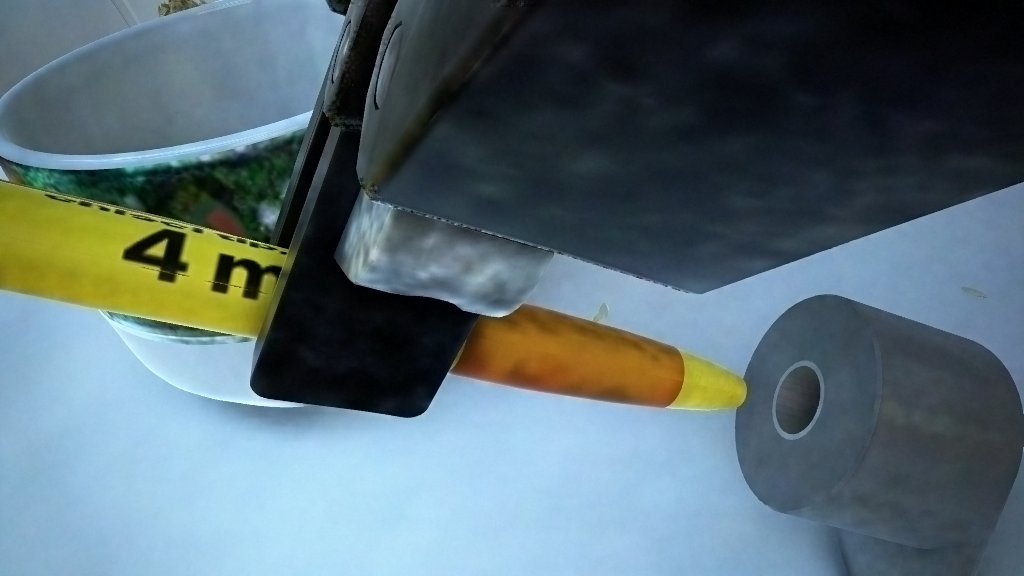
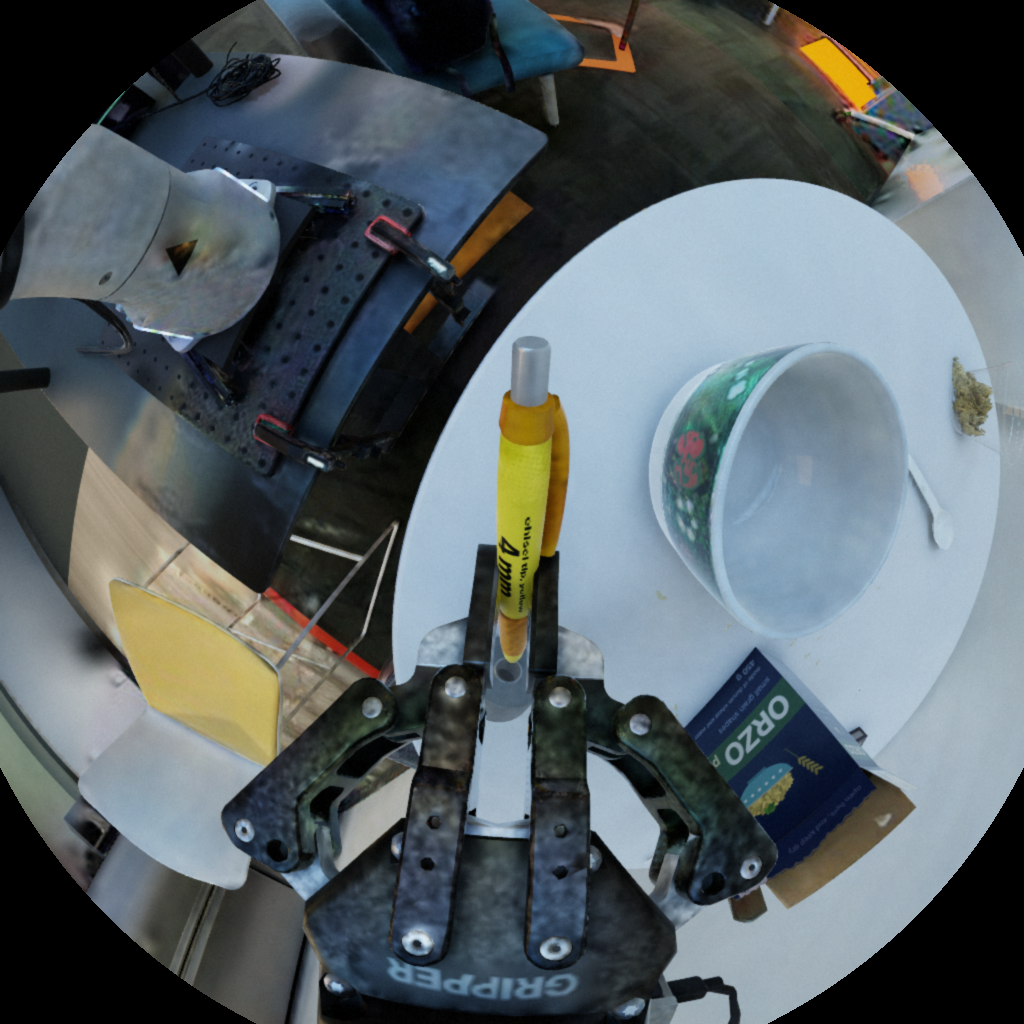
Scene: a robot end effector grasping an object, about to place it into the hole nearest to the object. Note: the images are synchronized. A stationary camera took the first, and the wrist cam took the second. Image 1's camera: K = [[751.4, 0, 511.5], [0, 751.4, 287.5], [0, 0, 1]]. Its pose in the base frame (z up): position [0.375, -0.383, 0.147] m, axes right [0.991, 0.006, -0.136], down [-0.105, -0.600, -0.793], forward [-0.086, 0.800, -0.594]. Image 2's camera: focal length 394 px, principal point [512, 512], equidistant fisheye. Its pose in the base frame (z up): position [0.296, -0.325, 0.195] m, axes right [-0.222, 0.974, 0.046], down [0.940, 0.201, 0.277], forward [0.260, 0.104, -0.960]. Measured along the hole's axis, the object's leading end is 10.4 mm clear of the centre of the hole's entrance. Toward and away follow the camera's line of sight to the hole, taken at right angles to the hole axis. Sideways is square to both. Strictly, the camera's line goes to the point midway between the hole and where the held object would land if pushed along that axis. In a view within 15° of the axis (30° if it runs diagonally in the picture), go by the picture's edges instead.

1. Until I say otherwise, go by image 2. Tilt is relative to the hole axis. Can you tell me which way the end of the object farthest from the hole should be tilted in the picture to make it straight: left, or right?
Right
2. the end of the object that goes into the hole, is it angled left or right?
right
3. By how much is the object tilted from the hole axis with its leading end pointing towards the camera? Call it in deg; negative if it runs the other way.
-8
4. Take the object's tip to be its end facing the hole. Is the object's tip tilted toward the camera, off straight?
No.
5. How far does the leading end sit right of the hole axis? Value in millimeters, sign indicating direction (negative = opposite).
-1.1
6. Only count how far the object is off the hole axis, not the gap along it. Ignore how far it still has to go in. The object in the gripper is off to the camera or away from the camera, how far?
Away from the camera, 1.4 mm.
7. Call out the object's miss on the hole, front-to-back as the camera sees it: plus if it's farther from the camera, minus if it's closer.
+1.4 mm
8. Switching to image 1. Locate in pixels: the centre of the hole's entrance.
[797, 399]
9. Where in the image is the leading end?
[737, 392]
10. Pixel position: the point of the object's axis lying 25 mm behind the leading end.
[610, 365]
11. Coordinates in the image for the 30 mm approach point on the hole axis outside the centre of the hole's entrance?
[634, 351]
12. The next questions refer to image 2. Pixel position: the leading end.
[512, 658]
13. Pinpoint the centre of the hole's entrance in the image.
[508, 670]
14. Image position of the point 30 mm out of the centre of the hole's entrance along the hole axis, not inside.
[524, 642]
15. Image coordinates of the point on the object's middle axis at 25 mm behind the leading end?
[513, 635]
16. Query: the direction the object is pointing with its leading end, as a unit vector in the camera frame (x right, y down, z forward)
[-0.02, 0.67, 0.74]
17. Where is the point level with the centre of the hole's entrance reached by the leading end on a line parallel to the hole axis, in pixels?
[507, 666]
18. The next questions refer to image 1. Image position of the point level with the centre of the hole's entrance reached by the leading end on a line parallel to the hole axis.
[792, 408]
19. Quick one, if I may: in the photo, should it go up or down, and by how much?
Up, 1.6 mm
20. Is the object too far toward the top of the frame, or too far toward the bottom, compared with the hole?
Too far toward the bottom
